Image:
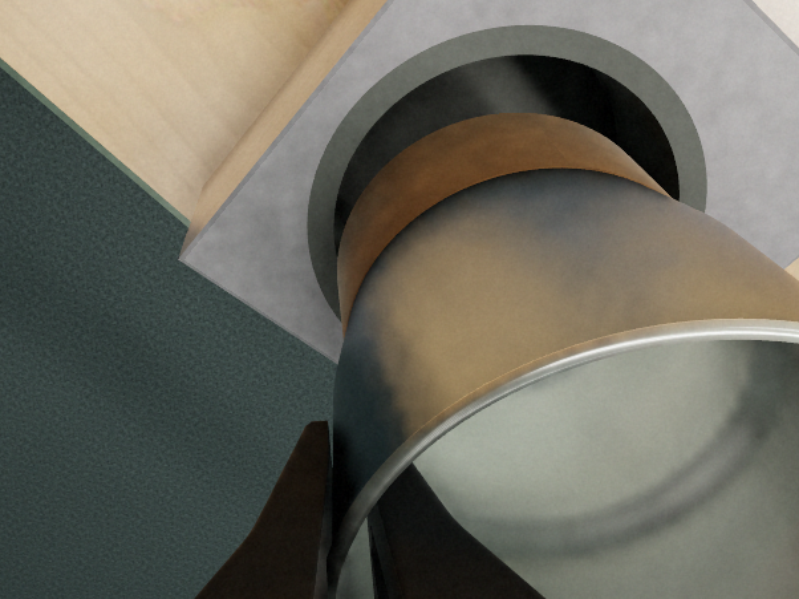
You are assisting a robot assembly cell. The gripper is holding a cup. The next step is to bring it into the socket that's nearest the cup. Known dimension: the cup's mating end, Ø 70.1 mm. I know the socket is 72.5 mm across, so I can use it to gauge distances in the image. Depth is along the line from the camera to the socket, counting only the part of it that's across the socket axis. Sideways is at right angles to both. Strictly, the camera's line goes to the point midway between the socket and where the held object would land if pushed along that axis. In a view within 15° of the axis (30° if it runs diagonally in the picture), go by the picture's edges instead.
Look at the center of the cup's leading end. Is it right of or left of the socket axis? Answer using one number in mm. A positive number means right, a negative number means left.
-5.2
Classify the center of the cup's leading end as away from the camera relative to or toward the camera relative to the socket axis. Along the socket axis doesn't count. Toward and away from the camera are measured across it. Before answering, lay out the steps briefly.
Leading end at (497, 266), socket at (504, 225)
Gap along the axis ≈ 1.4 mm
Pushed straight in, it lands at (496, 263)
Its miss has a component of 30.1 px away from the camera
Scale that way ≈ 4.08 px/mm
Offset = 30.1 / 4.08 = 7.4 mm
Answer: away
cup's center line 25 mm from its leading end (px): (528, 332)
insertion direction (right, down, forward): [0.00, -0.42, 0.91]
